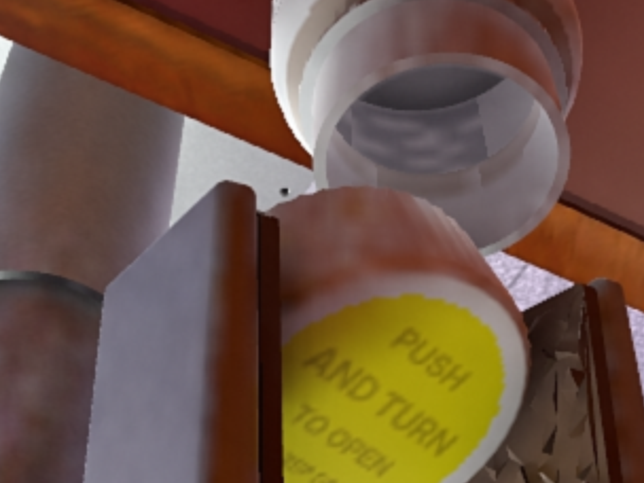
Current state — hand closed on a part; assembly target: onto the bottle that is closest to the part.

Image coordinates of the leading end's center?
(330, 329)

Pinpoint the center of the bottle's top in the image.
(442, 165)

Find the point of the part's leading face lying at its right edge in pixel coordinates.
(483, 286)

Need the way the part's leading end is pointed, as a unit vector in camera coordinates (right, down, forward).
[-0.38, -0.53, 0.75]

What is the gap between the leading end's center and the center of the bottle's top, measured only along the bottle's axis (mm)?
18.0

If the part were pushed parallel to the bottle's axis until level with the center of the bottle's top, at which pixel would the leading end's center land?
(328, 231)

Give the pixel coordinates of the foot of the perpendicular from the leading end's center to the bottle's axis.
(456, 259)

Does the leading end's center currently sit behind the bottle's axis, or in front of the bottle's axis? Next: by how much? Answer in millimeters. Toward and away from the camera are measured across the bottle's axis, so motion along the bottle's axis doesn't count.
8.7 mm behind

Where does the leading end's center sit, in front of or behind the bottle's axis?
behind

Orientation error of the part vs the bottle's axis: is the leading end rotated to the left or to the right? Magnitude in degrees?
17° left

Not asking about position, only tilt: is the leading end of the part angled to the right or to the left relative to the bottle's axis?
left

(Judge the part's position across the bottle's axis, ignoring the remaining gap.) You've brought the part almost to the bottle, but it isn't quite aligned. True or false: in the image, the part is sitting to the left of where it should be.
True

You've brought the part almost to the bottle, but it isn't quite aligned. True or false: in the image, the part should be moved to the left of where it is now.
False

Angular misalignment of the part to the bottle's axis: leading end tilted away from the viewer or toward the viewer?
away

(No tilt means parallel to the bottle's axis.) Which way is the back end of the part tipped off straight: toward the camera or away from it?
The back end is tipped toward the camera.
